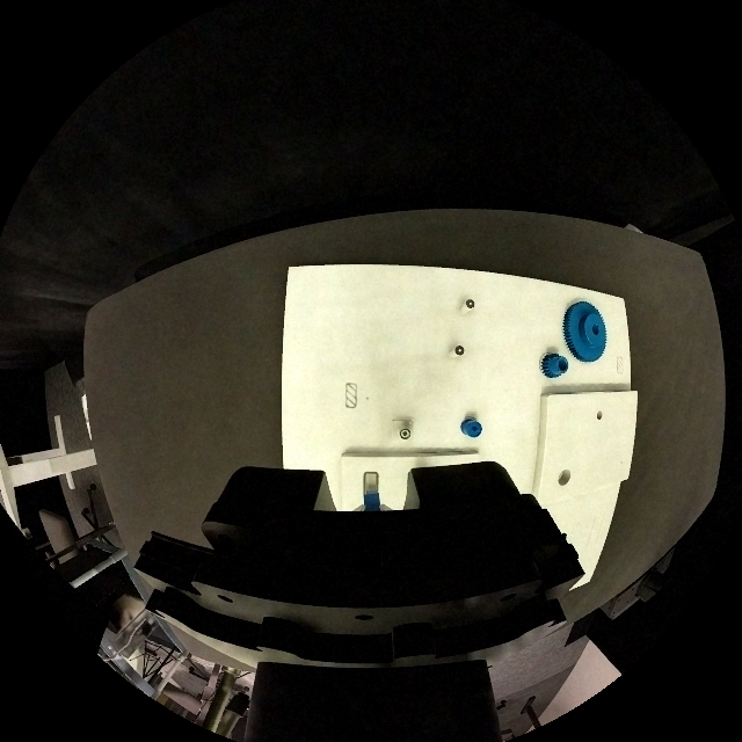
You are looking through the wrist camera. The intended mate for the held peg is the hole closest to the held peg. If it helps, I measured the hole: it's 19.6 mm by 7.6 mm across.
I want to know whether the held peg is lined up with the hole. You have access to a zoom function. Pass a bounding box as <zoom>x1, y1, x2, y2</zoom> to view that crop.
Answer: <zoom>290, 430, 410, 550</zoom>
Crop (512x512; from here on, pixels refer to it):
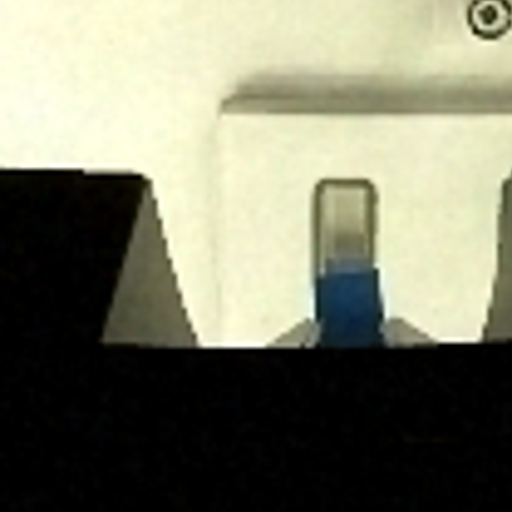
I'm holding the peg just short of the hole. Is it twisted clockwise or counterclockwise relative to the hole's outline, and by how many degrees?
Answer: Counterclockwise, 8 degrees.
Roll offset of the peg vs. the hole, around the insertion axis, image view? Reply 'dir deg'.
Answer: ccw 8
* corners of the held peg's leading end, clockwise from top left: [323, 262], [367, 256], [381, 362], [338, 367]
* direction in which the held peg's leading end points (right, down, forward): [-0.01, 0.10, 0.99]
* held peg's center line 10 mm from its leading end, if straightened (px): [353, 341]
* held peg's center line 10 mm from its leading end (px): [354, 338]
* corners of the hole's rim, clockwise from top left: [324, 189], [365, 189], [363, 282], [324, 282]
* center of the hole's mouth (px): [344, 236]
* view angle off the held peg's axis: 22°
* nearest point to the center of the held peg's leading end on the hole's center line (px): [343, 338]
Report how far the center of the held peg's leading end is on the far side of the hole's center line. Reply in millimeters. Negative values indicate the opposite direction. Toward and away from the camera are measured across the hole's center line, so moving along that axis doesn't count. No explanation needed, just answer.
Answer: -4.4
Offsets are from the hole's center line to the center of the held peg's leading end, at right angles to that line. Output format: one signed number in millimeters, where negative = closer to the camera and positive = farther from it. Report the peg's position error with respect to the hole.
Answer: -4.4
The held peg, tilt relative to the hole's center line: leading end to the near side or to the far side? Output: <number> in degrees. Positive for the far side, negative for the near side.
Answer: 4
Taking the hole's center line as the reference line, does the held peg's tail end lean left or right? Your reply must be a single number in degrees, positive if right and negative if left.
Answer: 1
